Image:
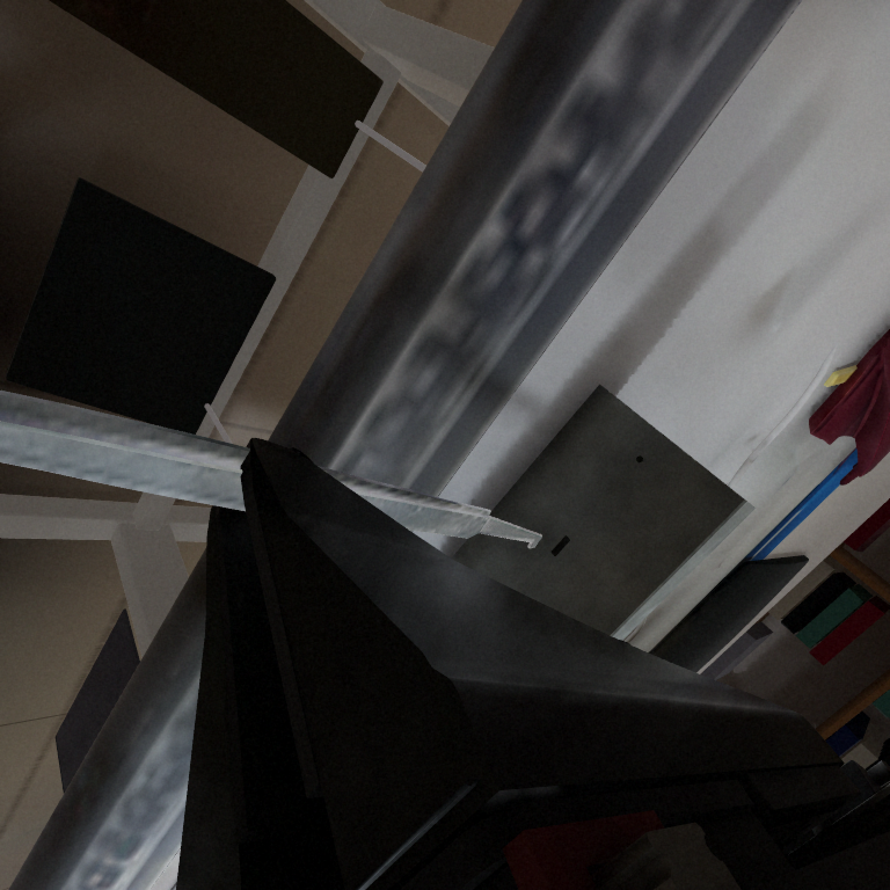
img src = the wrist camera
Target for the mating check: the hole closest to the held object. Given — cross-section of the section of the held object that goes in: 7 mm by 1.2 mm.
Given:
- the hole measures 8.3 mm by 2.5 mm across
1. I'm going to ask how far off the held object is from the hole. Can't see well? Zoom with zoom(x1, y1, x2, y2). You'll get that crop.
zoom(460, 480, 590, 610)
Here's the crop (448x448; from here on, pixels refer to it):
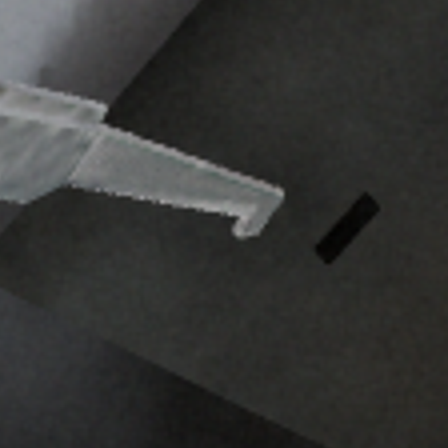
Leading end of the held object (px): [270, 213]
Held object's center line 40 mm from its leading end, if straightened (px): [45, 170]
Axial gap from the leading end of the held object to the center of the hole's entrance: 11 mm
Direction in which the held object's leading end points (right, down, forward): [0.63, 0.22, 0.74]
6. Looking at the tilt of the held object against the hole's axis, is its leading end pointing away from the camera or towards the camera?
Towards
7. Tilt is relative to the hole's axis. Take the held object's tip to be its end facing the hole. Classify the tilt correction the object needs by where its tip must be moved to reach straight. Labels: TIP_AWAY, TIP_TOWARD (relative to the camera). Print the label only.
TIP_AWAY
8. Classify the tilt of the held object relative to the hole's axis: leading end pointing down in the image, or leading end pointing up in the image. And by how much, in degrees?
0 degrees
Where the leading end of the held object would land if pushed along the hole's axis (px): [319, 222]
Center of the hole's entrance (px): [346, 228]
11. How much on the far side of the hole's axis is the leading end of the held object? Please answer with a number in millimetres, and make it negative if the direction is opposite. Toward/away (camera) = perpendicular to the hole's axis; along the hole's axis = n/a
3
